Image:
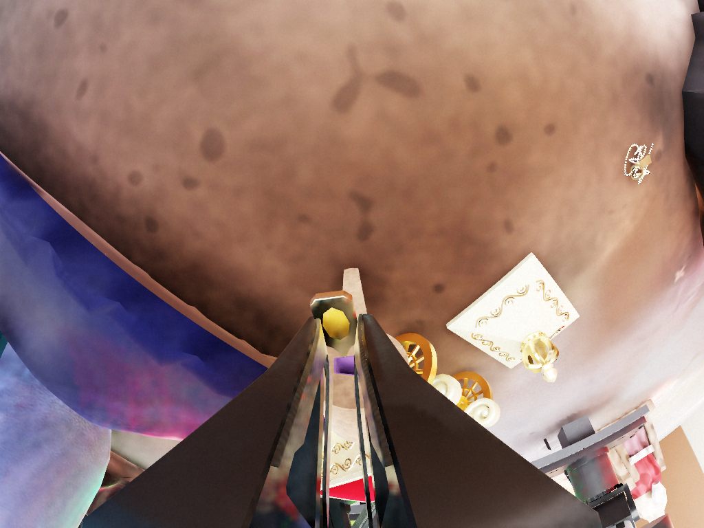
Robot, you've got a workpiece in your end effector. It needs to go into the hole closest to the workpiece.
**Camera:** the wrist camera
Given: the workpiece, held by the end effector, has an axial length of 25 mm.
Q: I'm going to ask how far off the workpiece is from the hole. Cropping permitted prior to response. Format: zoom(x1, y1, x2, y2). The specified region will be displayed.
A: zoom(240, 210, 460, 430)
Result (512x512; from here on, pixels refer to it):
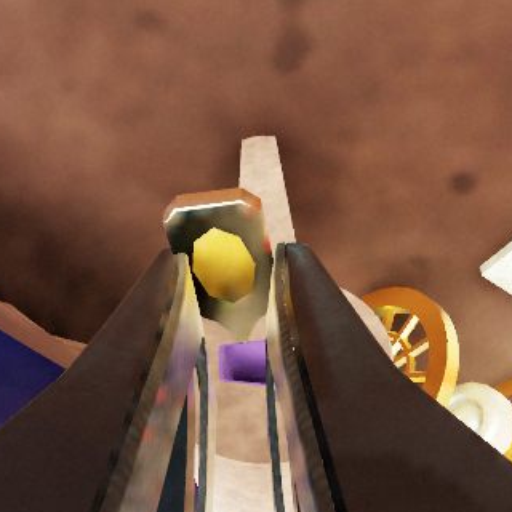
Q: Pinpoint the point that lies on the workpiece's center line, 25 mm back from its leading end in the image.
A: (209, 197)
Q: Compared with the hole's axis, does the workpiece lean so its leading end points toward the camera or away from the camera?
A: Toward
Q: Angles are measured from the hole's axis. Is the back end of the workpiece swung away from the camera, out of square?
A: Yes
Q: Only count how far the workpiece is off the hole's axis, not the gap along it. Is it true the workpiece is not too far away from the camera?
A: Yes
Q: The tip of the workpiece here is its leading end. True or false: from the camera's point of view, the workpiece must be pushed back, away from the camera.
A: True
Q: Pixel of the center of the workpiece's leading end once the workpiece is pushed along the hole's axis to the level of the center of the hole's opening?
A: (266, 423)
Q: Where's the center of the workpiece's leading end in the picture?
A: (245, 338)
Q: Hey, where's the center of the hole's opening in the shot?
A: (273, 361)
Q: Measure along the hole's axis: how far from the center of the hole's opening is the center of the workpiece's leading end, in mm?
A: 23.4 mm
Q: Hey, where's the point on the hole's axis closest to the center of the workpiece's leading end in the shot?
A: (254, 271)
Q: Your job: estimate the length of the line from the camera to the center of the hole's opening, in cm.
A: 13.0 cm
